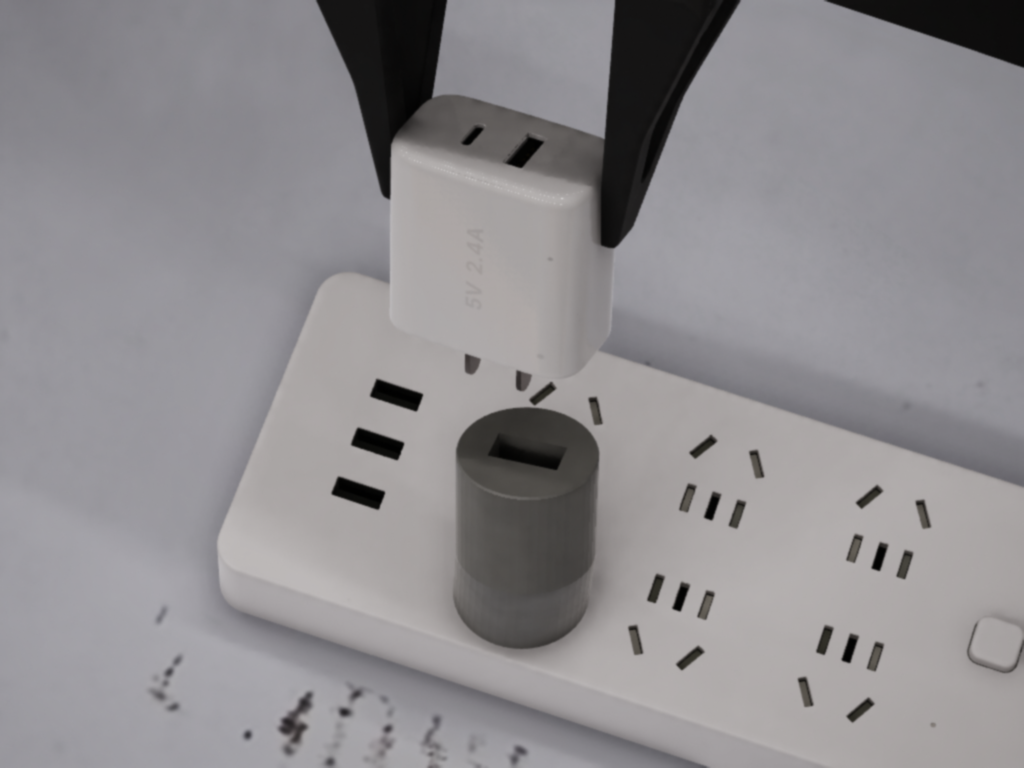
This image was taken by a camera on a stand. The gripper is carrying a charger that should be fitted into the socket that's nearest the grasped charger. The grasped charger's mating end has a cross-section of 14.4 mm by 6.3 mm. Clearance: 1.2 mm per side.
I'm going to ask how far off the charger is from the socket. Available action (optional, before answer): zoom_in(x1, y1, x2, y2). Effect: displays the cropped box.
zoom_in(360, 170, 770, 580)
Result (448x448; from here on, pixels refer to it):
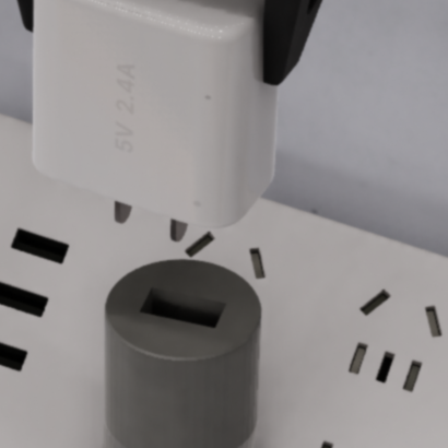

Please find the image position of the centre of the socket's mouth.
x=183, y=307

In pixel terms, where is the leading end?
x=151, y=229

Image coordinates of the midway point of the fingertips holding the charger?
x=160, y=48

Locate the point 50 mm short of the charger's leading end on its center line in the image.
x=156, y=37

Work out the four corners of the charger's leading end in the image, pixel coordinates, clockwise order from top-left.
x=126, y=212, x=187, y=232, x=176, y=246, x=114, y=226

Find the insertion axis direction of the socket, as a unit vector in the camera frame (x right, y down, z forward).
[-0.01, 0.78, 0.62]

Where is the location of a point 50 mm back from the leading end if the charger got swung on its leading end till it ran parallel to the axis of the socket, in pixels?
x=153, y=37

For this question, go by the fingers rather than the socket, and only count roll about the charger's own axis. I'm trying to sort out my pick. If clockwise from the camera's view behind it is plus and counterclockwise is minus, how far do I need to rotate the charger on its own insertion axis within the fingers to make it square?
-8°

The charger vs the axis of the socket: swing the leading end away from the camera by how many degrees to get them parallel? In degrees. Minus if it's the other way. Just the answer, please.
0

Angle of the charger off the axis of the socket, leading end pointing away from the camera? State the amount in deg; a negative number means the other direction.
0

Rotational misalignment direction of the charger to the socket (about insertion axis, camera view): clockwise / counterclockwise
clockwise

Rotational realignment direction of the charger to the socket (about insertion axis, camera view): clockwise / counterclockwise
counterclockwise

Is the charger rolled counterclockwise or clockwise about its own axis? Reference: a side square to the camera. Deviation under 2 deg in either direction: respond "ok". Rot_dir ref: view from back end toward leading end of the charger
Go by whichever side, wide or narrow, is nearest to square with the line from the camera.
clockwise

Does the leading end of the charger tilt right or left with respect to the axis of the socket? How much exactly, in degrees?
left, 1 deg

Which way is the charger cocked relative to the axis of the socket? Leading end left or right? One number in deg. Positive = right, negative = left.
-1

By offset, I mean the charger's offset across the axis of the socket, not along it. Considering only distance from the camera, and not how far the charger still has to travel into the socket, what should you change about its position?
Move it closer to the camera

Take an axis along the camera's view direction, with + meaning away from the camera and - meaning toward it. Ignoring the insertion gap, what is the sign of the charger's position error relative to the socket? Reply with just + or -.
+
